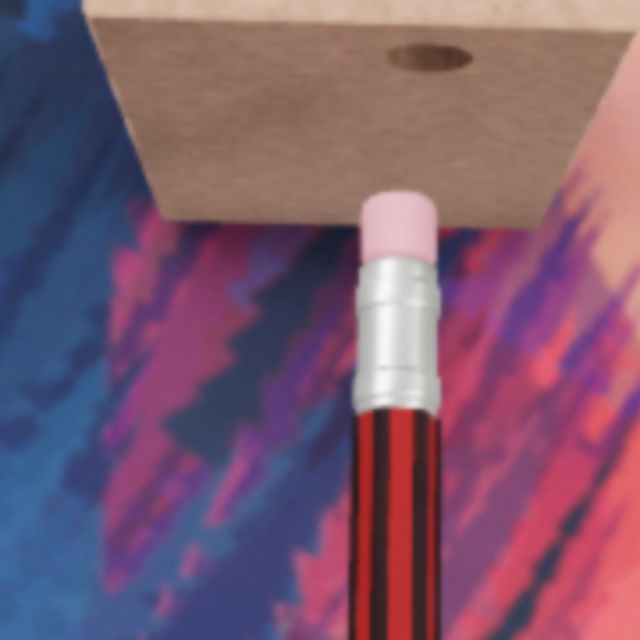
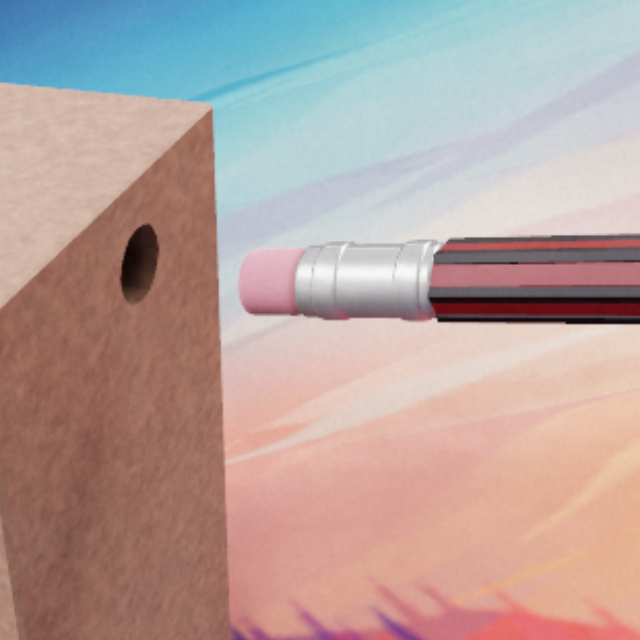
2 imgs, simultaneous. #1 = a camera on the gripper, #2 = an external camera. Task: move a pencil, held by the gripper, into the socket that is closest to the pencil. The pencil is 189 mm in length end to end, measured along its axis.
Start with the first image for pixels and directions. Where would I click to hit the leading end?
[399, 202]

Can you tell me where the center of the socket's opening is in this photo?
[427, 58]

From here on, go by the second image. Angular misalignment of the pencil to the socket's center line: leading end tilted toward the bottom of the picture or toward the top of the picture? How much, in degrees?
Down, 8°

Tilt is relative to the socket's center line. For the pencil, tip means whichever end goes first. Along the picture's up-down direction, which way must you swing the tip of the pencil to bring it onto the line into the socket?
Upward

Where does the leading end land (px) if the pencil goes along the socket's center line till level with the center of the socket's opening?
[128, 263]

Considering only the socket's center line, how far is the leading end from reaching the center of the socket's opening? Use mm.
15 mm

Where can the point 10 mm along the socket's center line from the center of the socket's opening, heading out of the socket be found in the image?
[217, 276]

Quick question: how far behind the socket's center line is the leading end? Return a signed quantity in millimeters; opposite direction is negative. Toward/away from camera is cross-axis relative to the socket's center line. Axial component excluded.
-3

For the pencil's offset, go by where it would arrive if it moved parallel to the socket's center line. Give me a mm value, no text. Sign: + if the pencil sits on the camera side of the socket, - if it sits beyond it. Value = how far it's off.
3

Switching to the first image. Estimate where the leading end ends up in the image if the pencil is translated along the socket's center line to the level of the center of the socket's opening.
[401, 52]

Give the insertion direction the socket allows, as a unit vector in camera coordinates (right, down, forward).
[0.02, -0.96, 0.29]

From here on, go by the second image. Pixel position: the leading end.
[250, 281]

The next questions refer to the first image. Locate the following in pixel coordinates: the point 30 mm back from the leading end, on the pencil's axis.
[395, 501]

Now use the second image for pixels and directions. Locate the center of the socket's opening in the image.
[139, 264]

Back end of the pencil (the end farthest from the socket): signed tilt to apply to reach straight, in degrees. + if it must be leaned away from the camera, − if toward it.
5°

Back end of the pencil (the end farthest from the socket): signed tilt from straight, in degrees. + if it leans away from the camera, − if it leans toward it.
-5°

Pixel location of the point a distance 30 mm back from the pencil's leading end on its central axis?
[521, 280]
